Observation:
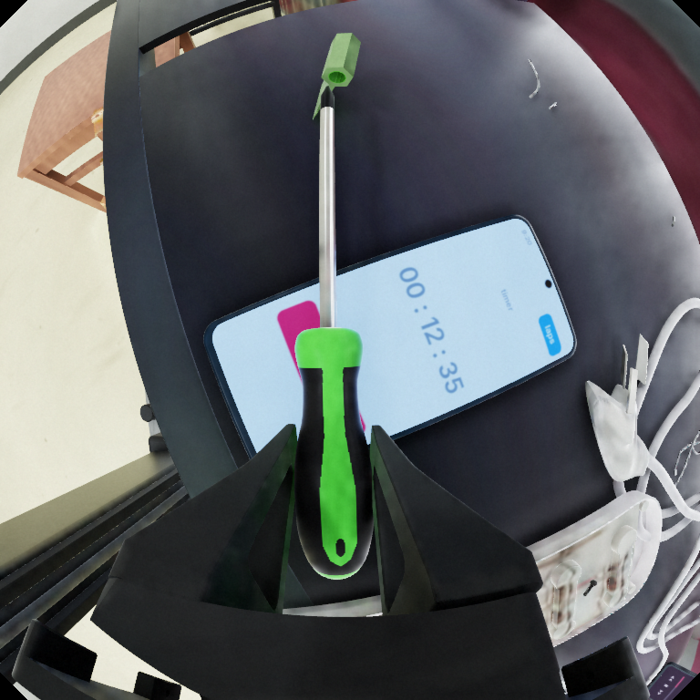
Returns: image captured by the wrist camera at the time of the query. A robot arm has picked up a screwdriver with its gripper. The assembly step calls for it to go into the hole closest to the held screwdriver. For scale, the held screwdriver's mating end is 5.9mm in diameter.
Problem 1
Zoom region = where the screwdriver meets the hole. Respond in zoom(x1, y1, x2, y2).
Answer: zoom(280, 40, 380, 140)
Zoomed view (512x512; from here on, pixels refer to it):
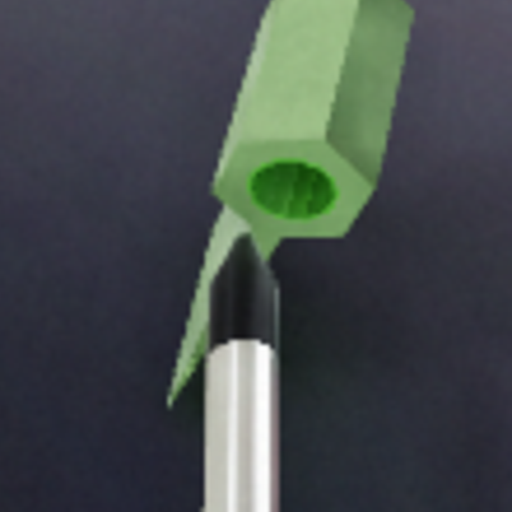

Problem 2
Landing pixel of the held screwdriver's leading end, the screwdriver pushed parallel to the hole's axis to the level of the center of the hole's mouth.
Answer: [258, 186]

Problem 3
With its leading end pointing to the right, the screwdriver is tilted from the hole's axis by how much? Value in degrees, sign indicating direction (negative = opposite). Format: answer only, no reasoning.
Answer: -8

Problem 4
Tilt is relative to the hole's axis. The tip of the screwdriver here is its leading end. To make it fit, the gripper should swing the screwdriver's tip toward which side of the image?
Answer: Right

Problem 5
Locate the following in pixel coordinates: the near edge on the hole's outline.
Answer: [300, 162]

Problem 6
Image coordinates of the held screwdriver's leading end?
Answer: [244, 238]

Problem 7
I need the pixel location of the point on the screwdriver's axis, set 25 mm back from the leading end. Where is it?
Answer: [241, 441]

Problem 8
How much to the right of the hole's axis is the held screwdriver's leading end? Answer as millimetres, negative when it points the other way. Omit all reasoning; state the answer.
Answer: -3.0

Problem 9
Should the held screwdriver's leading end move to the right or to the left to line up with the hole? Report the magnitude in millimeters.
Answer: right, 3.0 mm

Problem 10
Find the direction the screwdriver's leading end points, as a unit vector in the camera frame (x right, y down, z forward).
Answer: [-0.02, -1.00, 0.01]

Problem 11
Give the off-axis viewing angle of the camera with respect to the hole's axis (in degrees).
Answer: 42°

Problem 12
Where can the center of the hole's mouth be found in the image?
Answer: [292, 190]

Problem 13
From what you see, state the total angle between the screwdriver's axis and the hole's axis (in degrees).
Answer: 8°

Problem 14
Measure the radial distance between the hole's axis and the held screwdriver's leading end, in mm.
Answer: 3.1 mm
